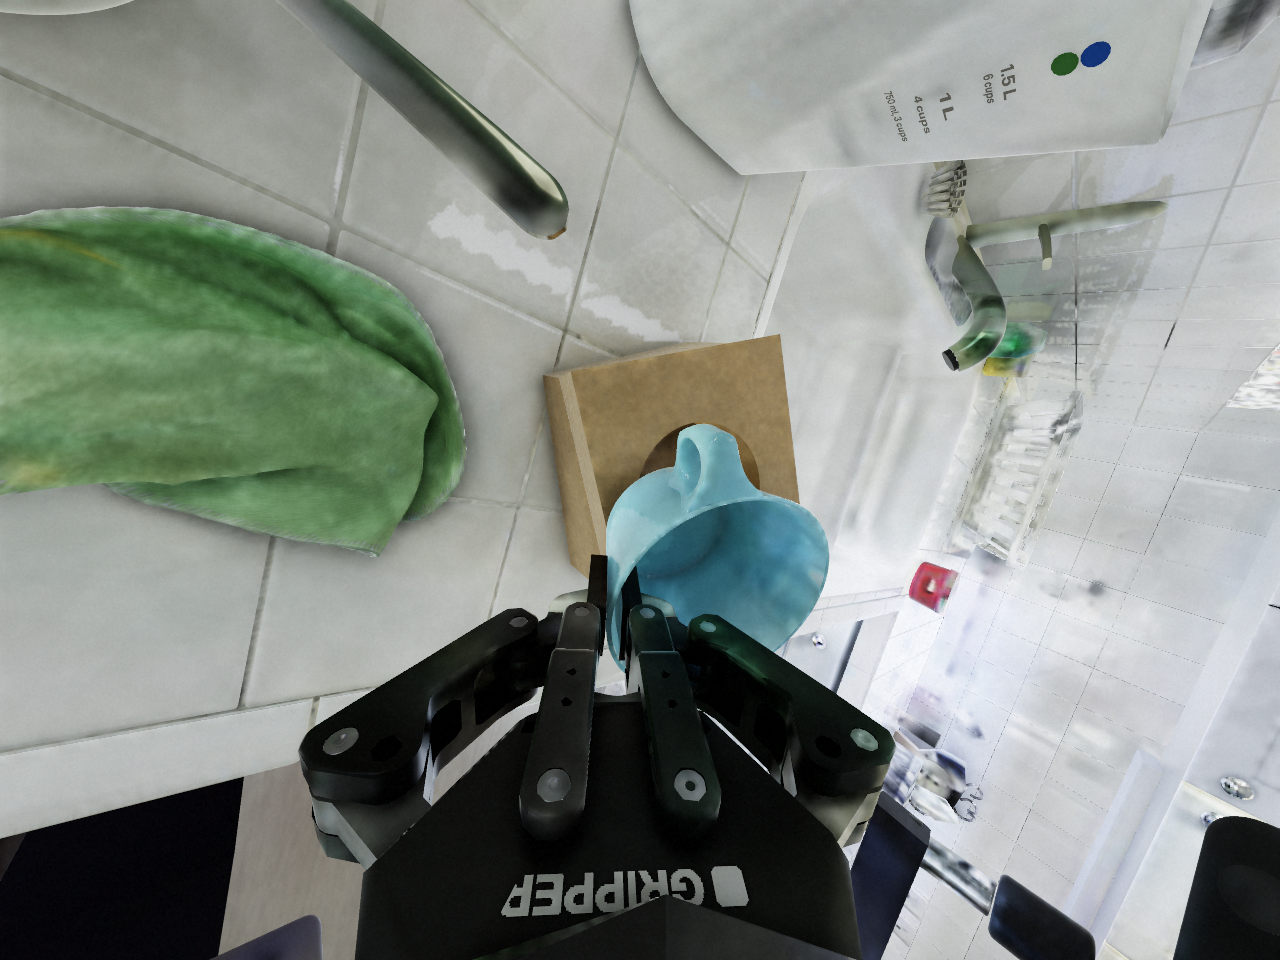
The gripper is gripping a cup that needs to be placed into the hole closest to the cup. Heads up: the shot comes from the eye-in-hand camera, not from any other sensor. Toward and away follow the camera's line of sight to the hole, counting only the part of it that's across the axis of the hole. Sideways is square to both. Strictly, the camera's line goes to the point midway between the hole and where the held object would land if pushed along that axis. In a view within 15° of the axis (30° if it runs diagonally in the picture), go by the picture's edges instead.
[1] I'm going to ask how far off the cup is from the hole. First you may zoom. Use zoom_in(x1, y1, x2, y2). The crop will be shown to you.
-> zoom_in(490, 310, 830, 650)
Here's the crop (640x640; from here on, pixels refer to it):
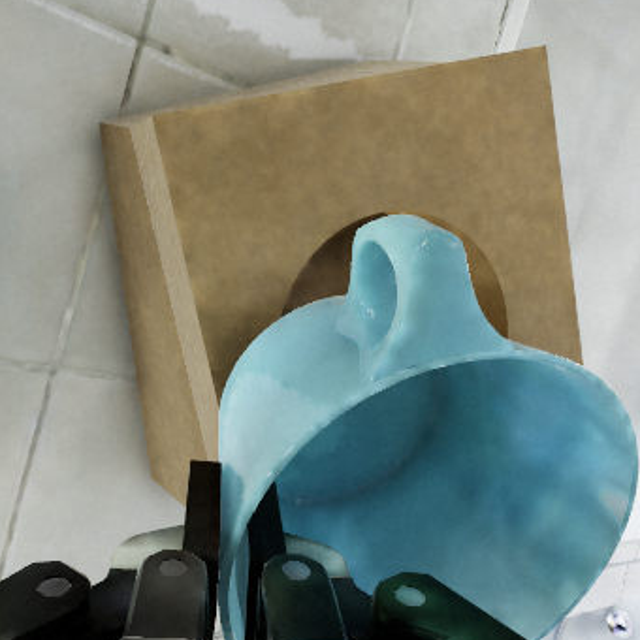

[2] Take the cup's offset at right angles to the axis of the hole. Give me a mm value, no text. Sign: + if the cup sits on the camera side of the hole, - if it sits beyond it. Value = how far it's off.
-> 19.1

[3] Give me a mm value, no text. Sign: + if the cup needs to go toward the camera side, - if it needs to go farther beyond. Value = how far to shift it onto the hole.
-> -19.1

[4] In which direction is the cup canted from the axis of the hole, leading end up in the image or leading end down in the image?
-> up

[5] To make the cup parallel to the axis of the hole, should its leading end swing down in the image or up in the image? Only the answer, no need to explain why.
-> down
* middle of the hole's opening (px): (399, 344)
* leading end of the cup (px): (332, 399)
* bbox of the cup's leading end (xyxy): [219, 292, 438, 494]
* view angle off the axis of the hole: 31.6°
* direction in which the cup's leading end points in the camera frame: [-0.31, -0.44, 0.84]
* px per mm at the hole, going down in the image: 3.3
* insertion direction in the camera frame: [-0.36, -0.14, 0.92]
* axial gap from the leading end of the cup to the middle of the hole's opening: 9.6 mm
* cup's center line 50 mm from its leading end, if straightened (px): (427, 451)
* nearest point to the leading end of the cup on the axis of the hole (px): (415, 349)
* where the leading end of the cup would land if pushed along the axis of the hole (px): (318, 392)
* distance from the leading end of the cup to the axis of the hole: 29.6 mm
